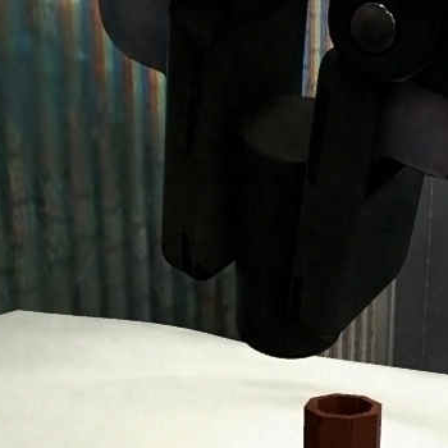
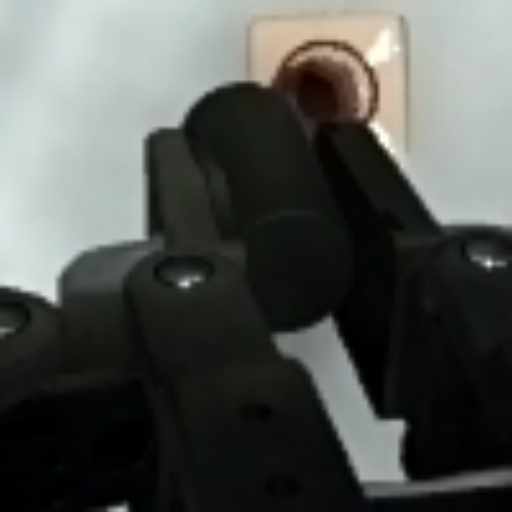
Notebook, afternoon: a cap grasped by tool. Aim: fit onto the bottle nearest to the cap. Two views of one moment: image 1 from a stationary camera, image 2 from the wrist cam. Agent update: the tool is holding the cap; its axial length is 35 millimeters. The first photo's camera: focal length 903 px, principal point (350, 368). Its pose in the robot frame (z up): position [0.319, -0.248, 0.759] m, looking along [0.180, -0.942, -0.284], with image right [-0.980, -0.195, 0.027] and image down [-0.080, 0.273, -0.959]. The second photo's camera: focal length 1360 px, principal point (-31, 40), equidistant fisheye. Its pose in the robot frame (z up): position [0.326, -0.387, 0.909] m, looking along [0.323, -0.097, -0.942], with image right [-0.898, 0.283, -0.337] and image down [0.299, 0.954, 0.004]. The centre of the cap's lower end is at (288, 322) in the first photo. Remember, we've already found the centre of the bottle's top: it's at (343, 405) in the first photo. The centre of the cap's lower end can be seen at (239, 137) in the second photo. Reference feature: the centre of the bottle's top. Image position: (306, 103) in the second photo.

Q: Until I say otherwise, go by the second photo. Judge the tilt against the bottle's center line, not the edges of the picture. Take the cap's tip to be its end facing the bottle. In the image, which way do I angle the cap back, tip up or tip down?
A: Tip down
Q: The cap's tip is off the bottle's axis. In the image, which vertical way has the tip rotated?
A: Up
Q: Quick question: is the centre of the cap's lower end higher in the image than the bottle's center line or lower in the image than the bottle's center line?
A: lower
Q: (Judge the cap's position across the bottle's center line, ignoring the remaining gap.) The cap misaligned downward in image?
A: Yes
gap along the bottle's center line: 13.4 mm
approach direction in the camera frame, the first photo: [-0.03, 0.96, 0.28]
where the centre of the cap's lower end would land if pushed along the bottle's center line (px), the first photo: (288, 403)
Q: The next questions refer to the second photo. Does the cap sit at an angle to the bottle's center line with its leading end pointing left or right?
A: left
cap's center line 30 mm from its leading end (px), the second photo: (280, 254)
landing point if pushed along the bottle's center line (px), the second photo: (252, 130)
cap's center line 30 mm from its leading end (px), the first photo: (299, 157)
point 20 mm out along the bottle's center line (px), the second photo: (292, 111)
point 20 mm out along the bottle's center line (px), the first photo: (346, 283)
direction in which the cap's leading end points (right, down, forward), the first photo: [-0.10, 0.70, 0.71]
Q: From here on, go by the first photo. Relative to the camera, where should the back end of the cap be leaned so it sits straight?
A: Away from the camera
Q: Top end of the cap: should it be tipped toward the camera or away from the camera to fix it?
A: away
